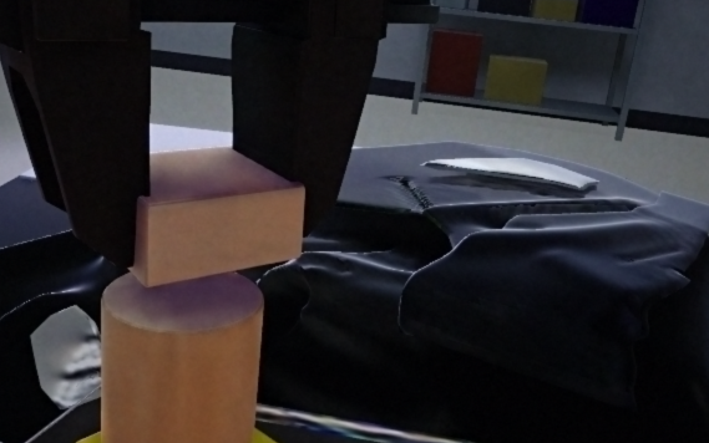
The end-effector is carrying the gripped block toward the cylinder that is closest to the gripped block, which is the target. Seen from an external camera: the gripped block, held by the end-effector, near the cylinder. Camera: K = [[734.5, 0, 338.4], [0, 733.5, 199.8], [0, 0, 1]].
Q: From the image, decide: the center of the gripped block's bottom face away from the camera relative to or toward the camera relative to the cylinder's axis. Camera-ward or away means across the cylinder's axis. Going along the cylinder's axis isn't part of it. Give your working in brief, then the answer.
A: Lower end at (193, 244), cylinder at (184, 293)
Gap along the axis ≈ 7.3 mm
Pushed straight on, it lands at (192, 279)
Its miss has a component of 13.9 px away from the camera
Scale that way ≈ 2.26 px/mm
Offset = 13.9 / 2.26 = 6.2 mm
Final answer: away

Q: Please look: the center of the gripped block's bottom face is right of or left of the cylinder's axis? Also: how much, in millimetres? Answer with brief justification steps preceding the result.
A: Lower end at (193, 244), cylinder at (184, 293)
Gap along the axis ≈ 7.3 mm
Pushed straight on, it lands at (192, 279)
Its miss has a component of 6.9 px right
Scale that way ≈ 5.46 px/mm
Offset = 6.9 / 5.46 = 1.3 mm
Final answer: right, 1.3 mm

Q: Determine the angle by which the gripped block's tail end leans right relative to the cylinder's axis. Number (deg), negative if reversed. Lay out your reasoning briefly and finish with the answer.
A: Lower end at (193, 244)
10 mm back along its center line: (194, 194)
If it were straight, that would be at (195, 193)
The difference has a component of 1.1 px left
At about 5.55 px/mm, that's 1.1 / 5.55 = 0.2 mm
Its tail end leans asin(0.2 / 10) = 1° that way, so its lower end points right
Final answer: -1
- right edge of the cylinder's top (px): (264, 295)
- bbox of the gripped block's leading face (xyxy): [88, 209, 303, 290]
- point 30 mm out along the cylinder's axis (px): (191, 133)
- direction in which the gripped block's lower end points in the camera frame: [-0.08, 0.94, 0.32]
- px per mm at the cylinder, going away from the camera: 2.4
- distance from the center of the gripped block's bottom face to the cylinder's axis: 6.3 mm
